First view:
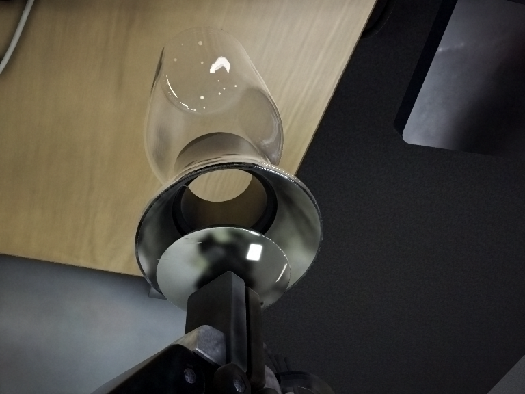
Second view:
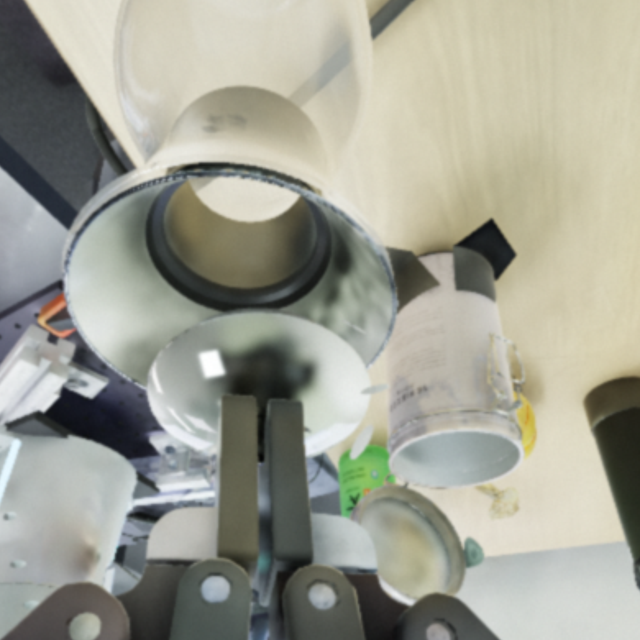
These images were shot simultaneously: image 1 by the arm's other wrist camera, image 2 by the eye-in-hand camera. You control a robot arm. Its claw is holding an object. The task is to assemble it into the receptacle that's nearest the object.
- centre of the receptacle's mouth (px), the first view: (232,246)
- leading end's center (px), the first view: (224,263)
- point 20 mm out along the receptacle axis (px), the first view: (237,278)
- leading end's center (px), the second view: (259,378)
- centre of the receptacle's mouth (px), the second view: (230,318)
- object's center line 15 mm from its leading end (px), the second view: (259,426)
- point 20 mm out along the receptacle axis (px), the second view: (225,382)
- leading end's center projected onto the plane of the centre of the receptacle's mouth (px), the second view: (262,322)
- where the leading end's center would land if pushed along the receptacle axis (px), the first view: (220,236)
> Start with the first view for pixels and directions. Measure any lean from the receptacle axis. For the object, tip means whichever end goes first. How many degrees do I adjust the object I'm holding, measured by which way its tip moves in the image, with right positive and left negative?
-6.0°
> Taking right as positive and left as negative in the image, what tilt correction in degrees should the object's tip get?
-6.0°
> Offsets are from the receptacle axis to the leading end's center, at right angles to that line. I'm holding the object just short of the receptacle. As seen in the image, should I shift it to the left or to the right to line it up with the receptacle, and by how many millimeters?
To the right, 4.4 mm
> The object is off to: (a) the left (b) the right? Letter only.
a
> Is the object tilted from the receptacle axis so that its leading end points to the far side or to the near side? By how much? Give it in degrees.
3.8 deg to the near side
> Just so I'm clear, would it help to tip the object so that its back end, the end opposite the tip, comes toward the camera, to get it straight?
Yes
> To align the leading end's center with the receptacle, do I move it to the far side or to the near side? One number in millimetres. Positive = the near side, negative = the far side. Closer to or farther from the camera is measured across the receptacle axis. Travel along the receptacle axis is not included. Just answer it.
-6.7
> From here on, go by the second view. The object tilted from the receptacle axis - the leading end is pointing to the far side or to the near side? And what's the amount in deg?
7.0 deg to the far side
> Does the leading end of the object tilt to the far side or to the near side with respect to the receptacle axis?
far side
